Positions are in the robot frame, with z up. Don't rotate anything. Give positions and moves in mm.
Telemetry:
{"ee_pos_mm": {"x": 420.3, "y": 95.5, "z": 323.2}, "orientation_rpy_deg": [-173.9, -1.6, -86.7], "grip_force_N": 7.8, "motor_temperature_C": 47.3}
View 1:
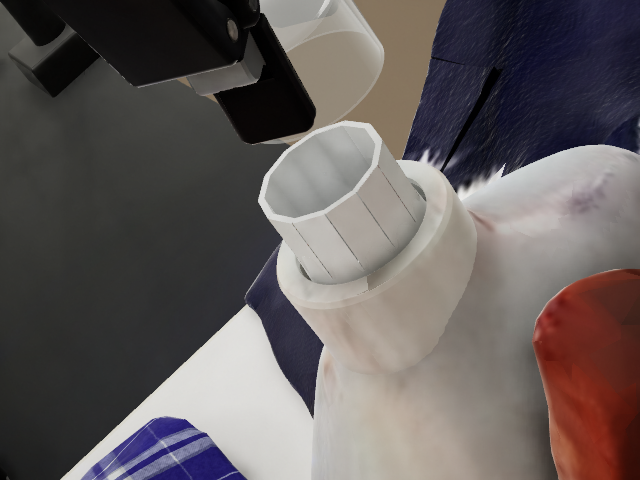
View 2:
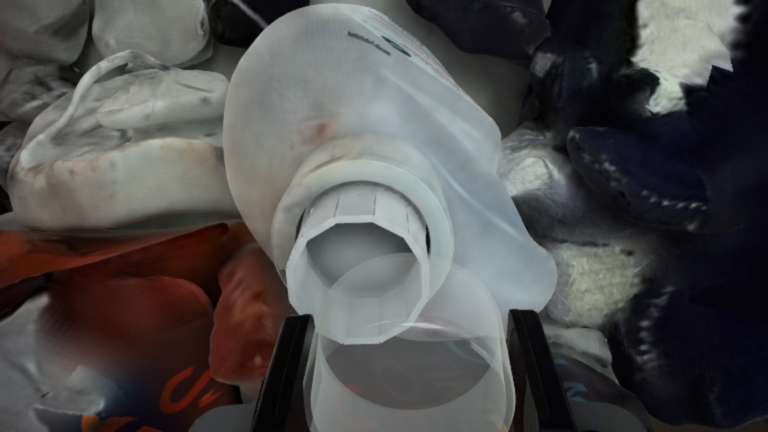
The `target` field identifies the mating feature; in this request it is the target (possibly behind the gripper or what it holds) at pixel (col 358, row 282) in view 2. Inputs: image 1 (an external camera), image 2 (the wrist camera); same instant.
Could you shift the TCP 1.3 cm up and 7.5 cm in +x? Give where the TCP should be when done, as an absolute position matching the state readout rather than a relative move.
{"x": 495.3, "y": 95.5, "z": 336.2}
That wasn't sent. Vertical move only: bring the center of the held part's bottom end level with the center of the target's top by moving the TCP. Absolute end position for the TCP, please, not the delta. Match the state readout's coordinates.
{"x": 420.3, "y": 95.5, "z": 303.8}
